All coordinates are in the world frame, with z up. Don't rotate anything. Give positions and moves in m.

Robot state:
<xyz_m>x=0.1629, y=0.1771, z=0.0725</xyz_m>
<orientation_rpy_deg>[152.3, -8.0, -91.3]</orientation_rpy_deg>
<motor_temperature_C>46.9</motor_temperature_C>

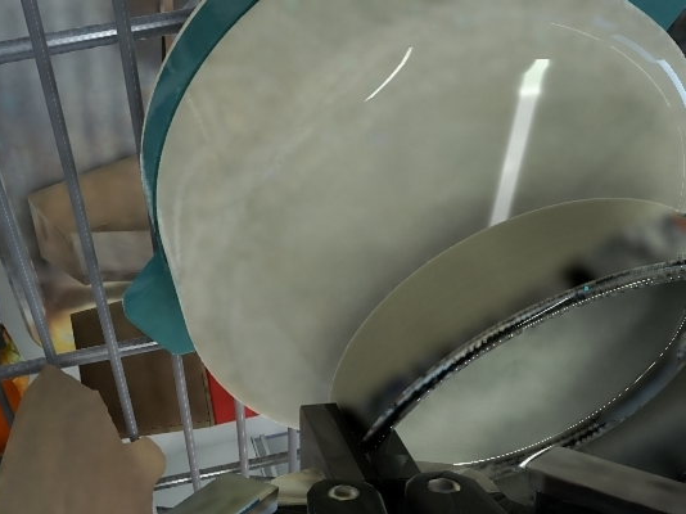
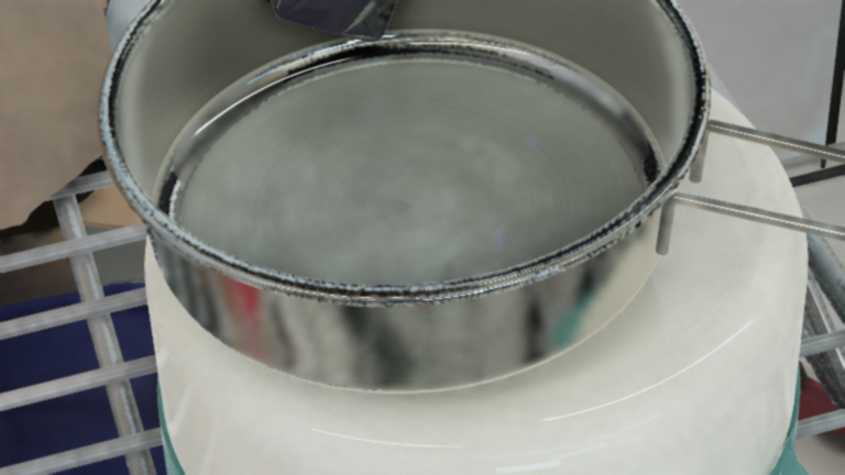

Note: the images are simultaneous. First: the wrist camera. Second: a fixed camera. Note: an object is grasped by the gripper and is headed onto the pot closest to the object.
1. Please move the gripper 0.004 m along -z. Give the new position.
x=0.1629, y=0.1771, z=0.0685

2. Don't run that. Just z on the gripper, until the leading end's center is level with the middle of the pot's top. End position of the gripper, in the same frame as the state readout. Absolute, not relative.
x=0.1629, y=0.1771, z=0.0609
